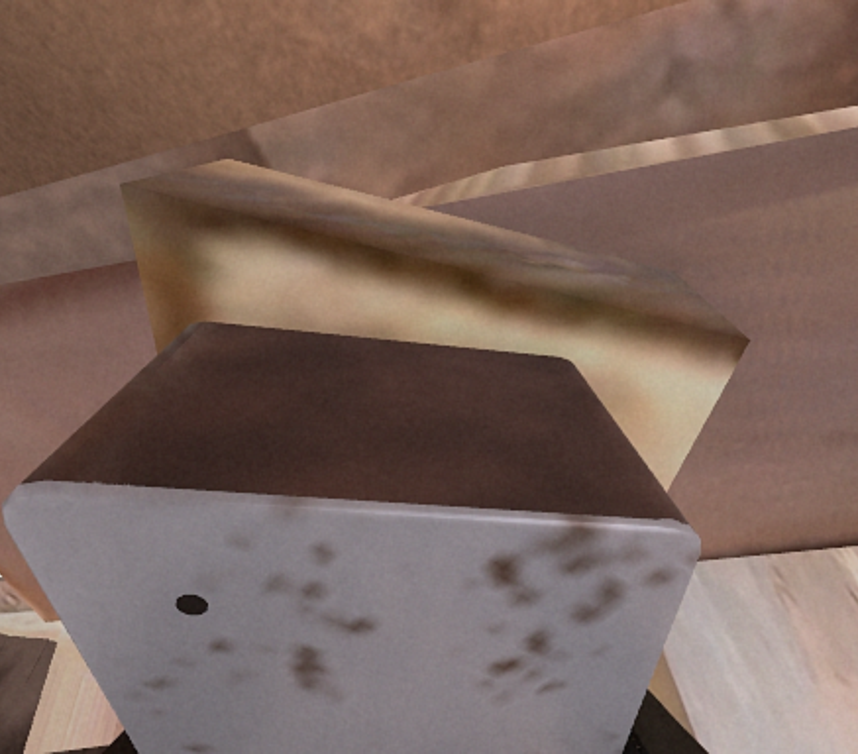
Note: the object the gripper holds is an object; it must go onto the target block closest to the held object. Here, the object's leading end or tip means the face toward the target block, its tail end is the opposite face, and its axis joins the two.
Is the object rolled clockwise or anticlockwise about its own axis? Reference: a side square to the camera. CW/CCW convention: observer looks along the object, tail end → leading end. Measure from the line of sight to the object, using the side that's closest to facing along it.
anticlockwise
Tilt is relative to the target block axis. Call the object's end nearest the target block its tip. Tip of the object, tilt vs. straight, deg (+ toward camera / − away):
-4.1°
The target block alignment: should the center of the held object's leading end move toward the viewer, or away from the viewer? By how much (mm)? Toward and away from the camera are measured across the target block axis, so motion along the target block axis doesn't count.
toward, 4.4 mm
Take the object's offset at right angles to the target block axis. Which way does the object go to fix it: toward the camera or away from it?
Toward the camera, 4.4 mm.
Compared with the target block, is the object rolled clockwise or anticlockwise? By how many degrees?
anticlockwise, 6.9°
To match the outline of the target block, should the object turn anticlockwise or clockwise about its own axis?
clockwise
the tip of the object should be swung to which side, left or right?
right
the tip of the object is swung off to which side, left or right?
left
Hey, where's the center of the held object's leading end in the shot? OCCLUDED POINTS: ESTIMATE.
[397, 602]
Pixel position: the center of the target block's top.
[403, 550]
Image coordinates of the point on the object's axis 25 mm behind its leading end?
[395, 737]
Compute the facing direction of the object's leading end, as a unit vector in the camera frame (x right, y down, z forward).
[-0.05, -0.47, 0.88]
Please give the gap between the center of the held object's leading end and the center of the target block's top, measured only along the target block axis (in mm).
10.0 mm
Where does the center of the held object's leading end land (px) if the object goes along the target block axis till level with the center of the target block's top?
[402, 562]
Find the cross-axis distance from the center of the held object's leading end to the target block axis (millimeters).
4.4 mm
